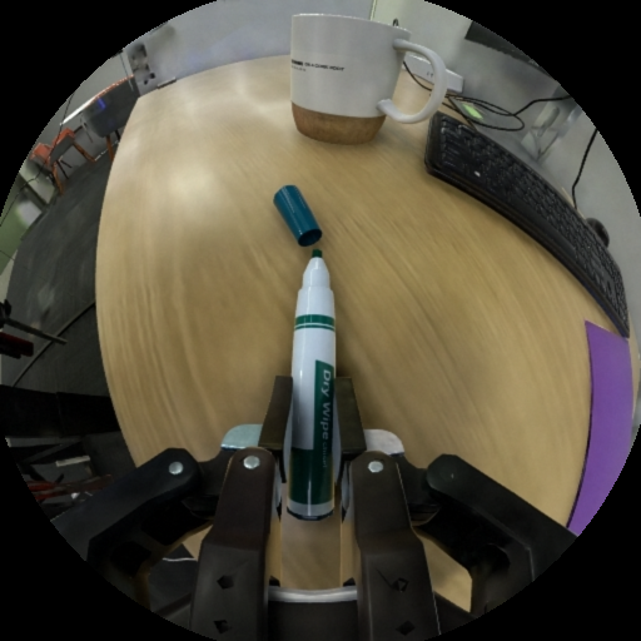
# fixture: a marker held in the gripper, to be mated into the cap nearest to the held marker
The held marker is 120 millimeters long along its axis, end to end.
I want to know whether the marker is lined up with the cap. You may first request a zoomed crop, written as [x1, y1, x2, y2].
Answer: [260, 180, 390, 310]
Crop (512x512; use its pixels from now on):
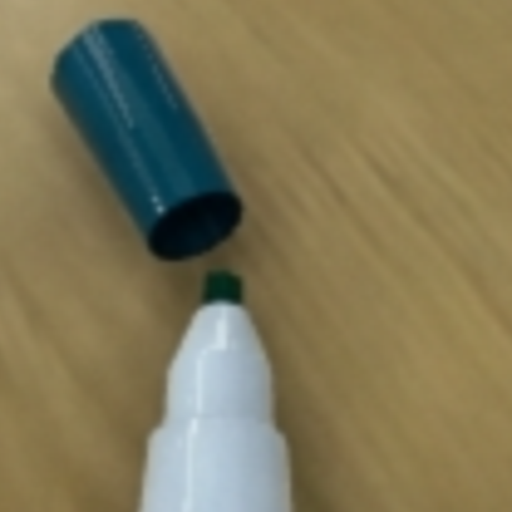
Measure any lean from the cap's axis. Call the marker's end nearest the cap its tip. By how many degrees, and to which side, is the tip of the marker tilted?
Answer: 25° to the right
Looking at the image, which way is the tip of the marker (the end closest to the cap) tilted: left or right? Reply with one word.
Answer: right
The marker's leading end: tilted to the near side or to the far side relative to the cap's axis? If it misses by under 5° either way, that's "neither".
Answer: Far side
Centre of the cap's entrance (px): (196, 226)
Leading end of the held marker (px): (219, 269)
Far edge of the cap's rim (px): (208, 249)
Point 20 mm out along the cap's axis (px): (262, 347)
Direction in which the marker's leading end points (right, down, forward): [0.02, -0.95, 0.30]
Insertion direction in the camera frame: [-0.42, -0.87, 0.25]
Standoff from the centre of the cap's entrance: 8 mm
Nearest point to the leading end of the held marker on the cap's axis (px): (221, 272)
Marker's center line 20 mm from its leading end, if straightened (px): (289, 399)
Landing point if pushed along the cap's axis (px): (194, 224)
